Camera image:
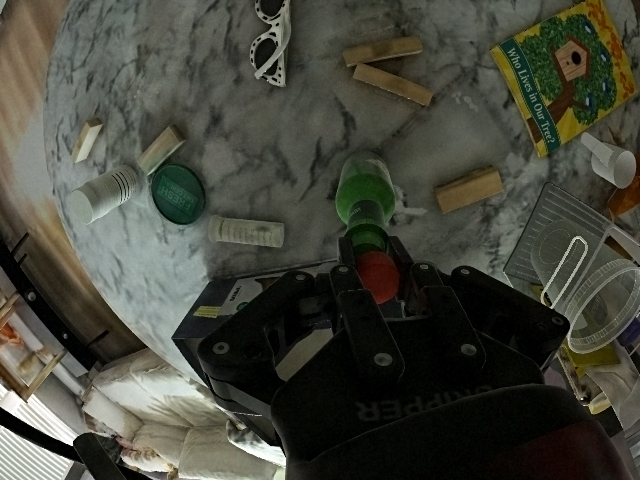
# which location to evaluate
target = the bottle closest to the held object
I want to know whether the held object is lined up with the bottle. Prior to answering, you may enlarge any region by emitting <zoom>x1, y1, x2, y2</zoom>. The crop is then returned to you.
<zoom>320, 220, 420, 320</zoom>
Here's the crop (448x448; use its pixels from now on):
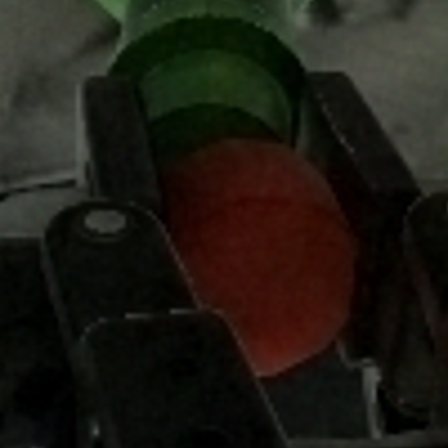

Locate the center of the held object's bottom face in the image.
[235, 228]

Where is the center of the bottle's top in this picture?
[207, 178]

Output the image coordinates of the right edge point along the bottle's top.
[293, 178]

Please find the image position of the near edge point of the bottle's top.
[206, 103]

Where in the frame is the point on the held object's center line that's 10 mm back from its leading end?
[251, 271]

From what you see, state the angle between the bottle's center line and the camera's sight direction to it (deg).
33°

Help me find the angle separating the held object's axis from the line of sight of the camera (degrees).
30°

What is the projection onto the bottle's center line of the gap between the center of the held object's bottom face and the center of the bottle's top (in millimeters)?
4 mm

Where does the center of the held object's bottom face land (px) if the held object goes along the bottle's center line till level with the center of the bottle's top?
[235, 208]

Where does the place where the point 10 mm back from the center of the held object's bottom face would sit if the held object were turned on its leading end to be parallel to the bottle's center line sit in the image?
[236, 279]

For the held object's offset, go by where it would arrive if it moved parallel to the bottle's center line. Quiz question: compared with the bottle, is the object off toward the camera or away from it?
Away from it

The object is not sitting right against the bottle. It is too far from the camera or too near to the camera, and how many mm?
Too far from the camera, by 4 mm.

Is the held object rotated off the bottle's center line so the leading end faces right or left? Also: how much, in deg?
left, 10°

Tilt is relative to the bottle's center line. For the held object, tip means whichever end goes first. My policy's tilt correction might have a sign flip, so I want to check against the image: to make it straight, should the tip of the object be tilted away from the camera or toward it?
The tip should be tilted toward the camera.

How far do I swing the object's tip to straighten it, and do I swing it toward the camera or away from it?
6°, toward the camera

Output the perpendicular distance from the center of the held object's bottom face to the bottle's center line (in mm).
5 mm
